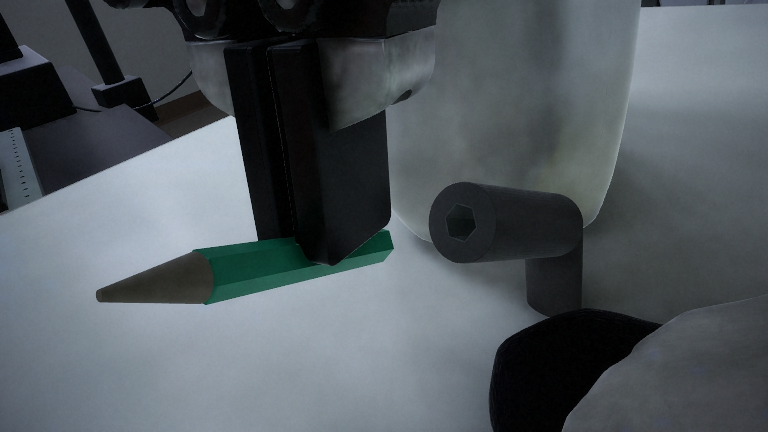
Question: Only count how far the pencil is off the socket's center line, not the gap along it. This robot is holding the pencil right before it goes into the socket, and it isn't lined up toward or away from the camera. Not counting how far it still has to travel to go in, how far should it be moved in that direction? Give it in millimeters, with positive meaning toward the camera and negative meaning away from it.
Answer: +9 mm
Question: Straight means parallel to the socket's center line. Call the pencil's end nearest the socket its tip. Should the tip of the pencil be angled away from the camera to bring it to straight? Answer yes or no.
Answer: no
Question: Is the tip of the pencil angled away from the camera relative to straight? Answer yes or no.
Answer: yes
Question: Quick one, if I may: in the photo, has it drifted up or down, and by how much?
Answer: Down, 5 mm
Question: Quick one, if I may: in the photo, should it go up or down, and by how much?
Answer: Up, 5 mm
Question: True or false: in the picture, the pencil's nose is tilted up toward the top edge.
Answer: True
